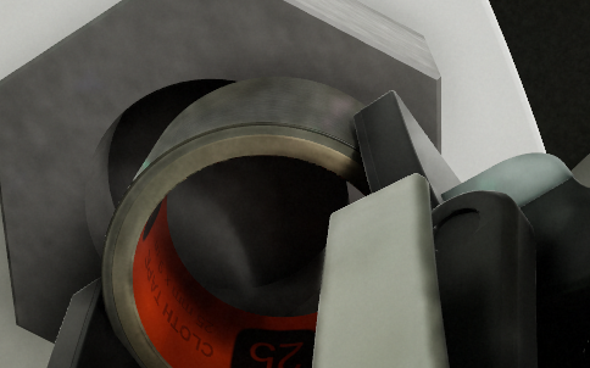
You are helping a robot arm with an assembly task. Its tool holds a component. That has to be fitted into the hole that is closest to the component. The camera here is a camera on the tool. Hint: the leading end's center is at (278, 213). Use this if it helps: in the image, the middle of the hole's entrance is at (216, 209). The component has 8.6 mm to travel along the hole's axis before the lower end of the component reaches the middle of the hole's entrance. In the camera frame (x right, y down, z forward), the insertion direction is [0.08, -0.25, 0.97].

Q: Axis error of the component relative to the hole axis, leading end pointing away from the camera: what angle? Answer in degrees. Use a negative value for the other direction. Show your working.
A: If it were straight, the component would be seen about 23° from end-on
It's seen about 22° from end-on
Its tail end leans 23 - 22 = 1° closer to the camera, so its leading end points farther from the camera
So: 1
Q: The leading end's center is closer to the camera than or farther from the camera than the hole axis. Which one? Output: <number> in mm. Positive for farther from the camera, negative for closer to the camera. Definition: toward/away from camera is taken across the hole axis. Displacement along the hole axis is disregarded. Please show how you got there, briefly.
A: Leading end at (278, 213), hole at (216, 209)
Gap along the axis ≈ 8.6 mm
Pushed straight in, it lands at (282, 193)
Its miss has a component of 32.8 px closer to the camera
Scale that way ≈ 5.39 px/mm
Offset = 32.8 / 5.39 = 6.1 mm
So: -6.1
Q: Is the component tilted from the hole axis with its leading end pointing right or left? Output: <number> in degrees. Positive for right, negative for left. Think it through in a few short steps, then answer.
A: Leading end at (278, 213)
20 mm back along its center line: (270, 266)
If it were straight, that would be at (268, 267)
The difference has a component of 1.2 px right
At about 7.1 px/mm, that's 1.2 / 7.1 = 0.2 mm
Its tail end leans asin(0.2 / 20) = 1° that way, so its leading end points left
So: -1
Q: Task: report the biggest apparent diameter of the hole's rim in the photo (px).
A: 267
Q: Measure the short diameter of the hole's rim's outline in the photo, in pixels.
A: 247
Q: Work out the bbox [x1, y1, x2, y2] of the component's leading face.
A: [139, 75, 420, 340]
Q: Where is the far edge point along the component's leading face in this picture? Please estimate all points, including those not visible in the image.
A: (243, 335)
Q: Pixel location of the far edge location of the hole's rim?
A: (184, 324)
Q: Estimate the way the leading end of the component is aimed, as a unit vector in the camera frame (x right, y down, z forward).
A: [0.07, -0.24, 0.97]
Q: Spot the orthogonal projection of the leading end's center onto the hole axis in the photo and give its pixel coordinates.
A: (208, 229)
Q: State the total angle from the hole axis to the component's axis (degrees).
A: 1
